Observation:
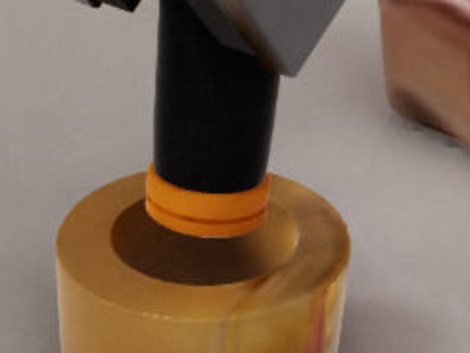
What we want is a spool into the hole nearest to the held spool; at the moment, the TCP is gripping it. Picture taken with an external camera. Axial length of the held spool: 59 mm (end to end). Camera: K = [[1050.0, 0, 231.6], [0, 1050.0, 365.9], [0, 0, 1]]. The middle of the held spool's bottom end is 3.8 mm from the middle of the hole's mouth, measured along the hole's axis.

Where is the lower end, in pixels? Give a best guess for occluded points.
[205, 211]
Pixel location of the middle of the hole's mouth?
[204, 233]
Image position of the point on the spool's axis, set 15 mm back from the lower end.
[214, 112]
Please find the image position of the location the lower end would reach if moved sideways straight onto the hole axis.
[204, 210]
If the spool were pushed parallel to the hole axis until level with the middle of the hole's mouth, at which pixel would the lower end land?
[205, 234]
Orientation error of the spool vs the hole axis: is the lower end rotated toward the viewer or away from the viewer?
Toward
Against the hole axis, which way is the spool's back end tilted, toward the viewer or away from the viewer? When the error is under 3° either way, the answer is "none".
Away
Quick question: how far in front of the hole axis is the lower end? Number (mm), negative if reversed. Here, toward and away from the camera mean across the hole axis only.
0.2
